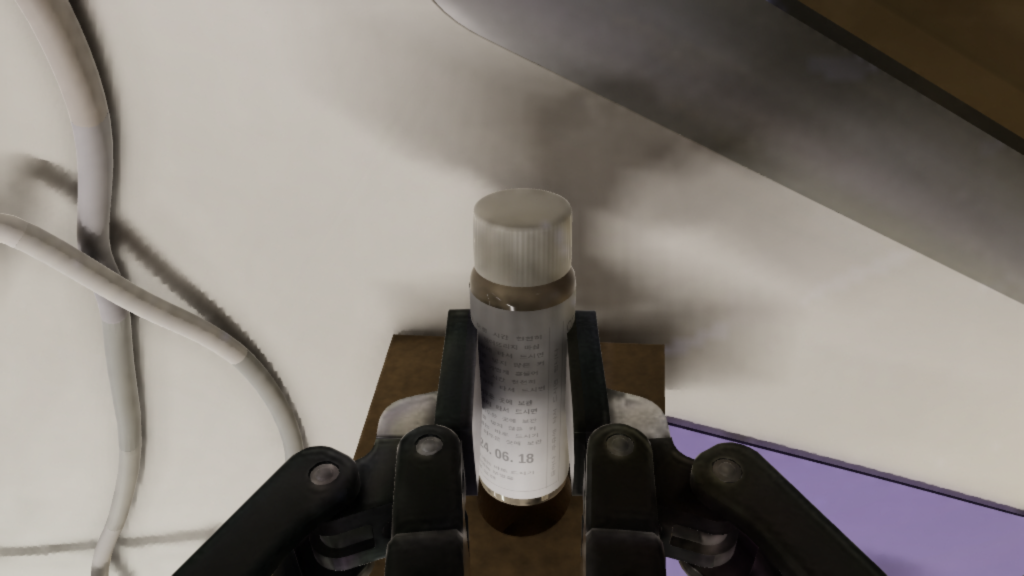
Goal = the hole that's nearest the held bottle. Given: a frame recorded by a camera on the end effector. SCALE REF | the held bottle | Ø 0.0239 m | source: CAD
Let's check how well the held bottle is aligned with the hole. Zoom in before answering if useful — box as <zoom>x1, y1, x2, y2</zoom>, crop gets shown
<zoom>280, 46, 810, 576</zoom>
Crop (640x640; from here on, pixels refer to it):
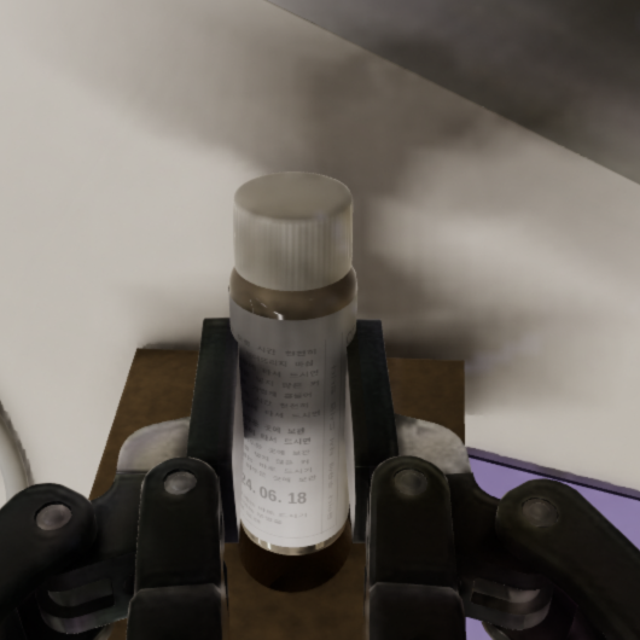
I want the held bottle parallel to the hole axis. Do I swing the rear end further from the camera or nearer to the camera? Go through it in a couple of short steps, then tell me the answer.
If it were straight, the held bottle would be seen about 30° from end-on
It's seen about 45° from end-on
Its rear end leans 45 - 30 = 15° further from the camera, so its leading end points nearer to the camera
=> nearer
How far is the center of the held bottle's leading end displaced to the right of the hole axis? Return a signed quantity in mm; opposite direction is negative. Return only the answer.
0.7
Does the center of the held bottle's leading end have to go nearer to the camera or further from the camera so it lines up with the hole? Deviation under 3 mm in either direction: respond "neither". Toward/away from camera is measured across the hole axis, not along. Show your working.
Leading end at (293, 518), hole at (294, 537)
Gap along the axis ≈ 5.0 mm
Pushed straight in, it lands at (295, 529)
Its miss has a component of 7.2 px further from the camera
Scale that way ≈ 4.05 px/mm
Offset = 7.2 / 4.05 = 1.8 mm
=> neither
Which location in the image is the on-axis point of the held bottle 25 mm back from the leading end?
(293, 429)
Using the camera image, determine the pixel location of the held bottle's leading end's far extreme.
(285, 482)
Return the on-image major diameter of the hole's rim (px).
115
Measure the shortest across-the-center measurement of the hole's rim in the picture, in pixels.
104
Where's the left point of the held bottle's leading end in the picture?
(240, 523)
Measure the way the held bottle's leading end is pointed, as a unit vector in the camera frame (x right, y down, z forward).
[0.01, 0.86, 0.51]
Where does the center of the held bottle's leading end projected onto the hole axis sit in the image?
(291, 526)
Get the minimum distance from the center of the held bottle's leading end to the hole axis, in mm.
1.9
